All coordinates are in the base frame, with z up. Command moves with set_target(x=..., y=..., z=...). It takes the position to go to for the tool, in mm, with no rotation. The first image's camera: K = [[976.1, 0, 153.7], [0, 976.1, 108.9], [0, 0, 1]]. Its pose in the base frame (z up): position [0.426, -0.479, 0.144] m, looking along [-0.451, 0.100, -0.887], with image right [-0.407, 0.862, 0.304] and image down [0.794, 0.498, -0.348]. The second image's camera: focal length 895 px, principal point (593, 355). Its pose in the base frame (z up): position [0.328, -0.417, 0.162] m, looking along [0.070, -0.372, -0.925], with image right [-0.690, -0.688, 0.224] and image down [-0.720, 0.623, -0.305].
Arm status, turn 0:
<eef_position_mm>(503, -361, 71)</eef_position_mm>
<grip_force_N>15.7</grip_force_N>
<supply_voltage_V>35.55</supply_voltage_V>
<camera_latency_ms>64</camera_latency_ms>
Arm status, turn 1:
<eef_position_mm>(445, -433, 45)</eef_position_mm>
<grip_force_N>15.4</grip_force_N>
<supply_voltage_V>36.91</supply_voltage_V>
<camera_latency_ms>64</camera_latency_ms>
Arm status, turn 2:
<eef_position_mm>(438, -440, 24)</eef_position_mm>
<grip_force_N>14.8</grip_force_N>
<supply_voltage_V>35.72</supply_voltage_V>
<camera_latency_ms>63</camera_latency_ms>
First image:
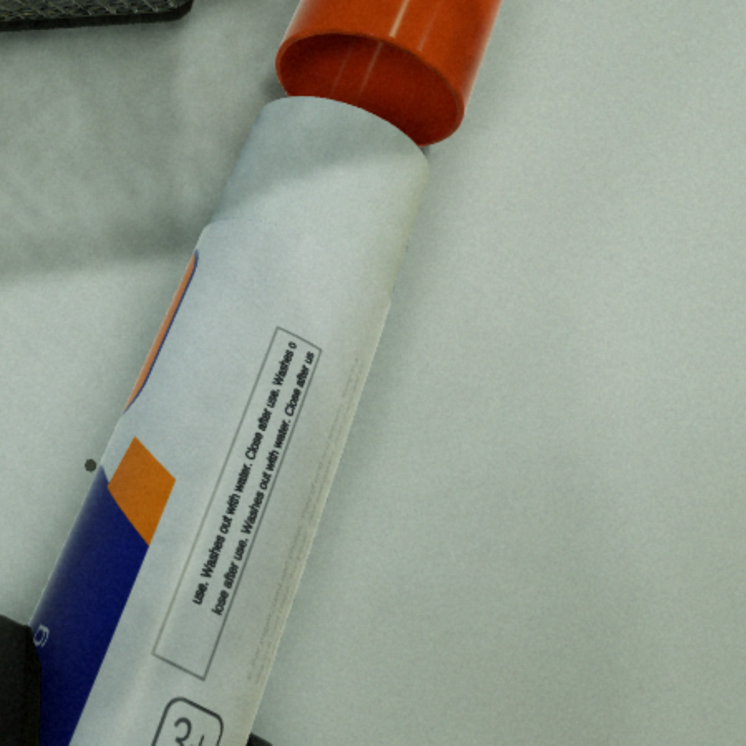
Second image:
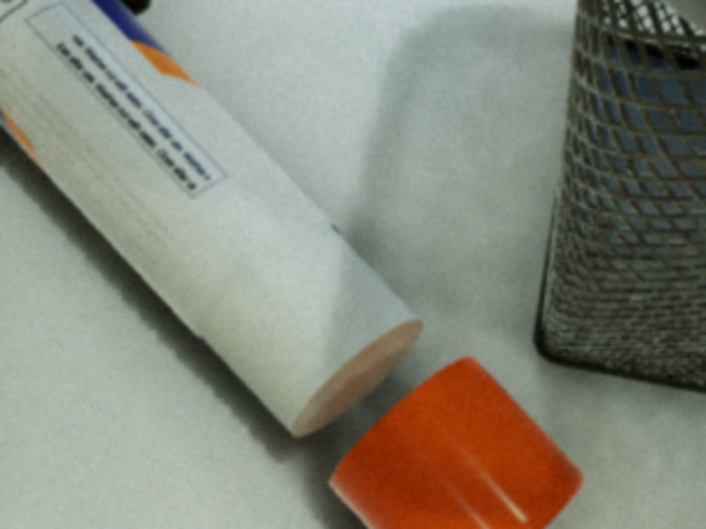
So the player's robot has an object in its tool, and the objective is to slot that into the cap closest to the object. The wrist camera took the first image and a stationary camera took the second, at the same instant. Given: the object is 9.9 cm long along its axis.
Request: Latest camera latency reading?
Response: 63 ms

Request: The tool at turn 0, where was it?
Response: (503, -361, 71)
